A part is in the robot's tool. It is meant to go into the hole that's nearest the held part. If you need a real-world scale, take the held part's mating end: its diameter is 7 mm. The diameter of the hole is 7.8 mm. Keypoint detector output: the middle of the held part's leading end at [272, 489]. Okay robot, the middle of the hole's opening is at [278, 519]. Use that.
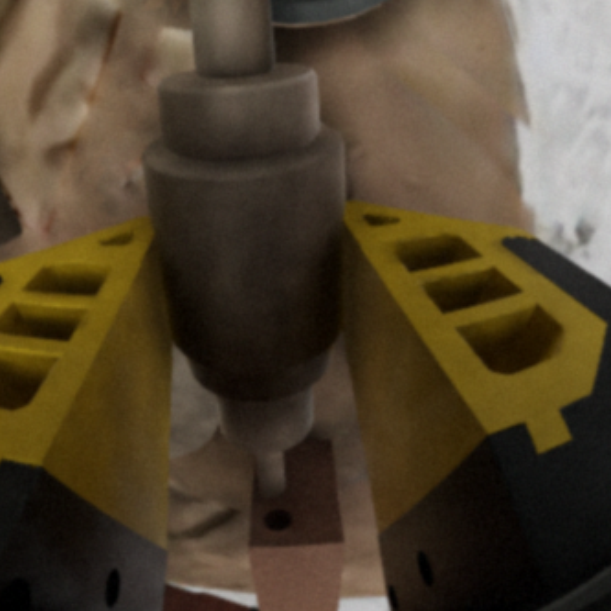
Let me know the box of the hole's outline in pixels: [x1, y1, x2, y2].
[263, 509, 293, 530]
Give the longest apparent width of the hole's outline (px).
30 px
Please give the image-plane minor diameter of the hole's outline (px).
21 px
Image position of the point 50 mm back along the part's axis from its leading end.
[262, 372]
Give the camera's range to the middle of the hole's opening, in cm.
14.7 cm
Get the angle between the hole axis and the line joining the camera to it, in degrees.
34.3°
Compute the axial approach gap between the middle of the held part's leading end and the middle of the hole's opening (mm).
1.6 mm
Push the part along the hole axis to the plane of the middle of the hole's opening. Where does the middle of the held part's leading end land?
[272, 492]
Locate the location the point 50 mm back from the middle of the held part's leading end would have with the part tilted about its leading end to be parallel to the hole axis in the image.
[260, 360]
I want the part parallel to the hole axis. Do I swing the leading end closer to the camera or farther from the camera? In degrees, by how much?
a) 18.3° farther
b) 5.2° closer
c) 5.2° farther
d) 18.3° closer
b
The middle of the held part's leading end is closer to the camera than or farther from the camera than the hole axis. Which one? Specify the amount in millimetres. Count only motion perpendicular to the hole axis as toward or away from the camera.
farther, 10.8 mm
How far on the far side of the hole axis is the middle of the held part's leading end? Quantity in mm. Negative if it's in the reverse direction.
10.8
